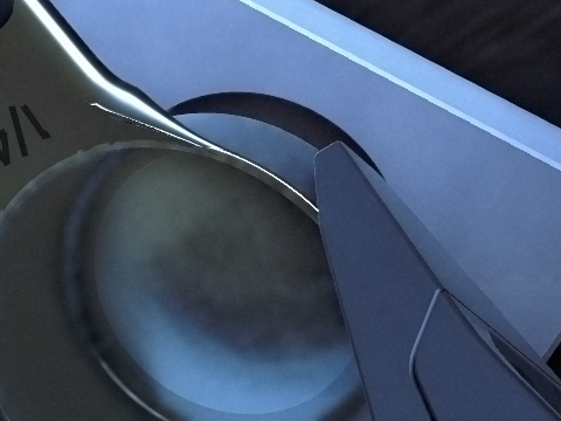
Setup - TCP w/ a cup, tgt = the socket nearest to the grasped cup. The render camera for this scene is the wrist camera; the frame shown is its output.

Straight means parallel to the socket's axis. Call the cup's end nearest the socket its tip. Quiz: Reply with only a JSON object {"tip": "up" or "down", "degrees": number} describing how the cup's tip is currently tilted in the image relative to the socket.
{"tip": "up", "degrees": 3}
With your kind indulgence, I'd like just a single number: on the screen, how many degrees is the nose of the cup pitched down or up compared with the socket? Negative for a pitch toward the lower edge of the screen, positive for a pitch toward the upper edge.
+3°
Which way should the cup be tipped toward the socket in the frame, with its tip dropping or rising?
dropping
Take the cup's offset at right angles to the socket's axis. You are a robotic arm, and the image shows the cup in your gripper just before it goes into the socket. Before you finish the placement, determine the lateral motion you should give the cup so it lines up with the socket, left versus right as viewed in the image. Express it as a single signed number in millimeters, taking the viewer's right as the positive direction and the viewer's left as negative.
-4 mm
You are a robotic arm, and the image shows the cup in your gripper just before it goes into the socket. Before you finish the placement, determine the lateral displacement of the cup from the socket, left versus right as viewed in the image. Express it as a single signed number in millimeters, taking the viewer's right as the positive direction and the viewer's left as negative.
+4 mm
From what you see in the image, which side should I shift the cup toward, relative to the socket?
The left
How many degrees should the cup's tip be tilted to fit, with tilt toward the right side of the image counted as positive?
-3°
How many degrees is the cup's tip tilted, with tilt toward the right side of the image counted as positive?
3°
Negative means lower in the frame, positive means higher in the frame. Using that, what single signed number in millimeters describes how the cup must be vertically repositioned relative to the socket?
-4 mm
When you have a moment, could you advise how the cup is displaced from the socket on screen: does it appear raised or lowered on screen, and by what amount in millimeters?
Raised, 4 mm
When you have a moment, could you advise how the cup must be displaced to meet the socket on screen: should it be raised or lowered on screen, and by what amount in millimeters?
Lowered, 4 mm
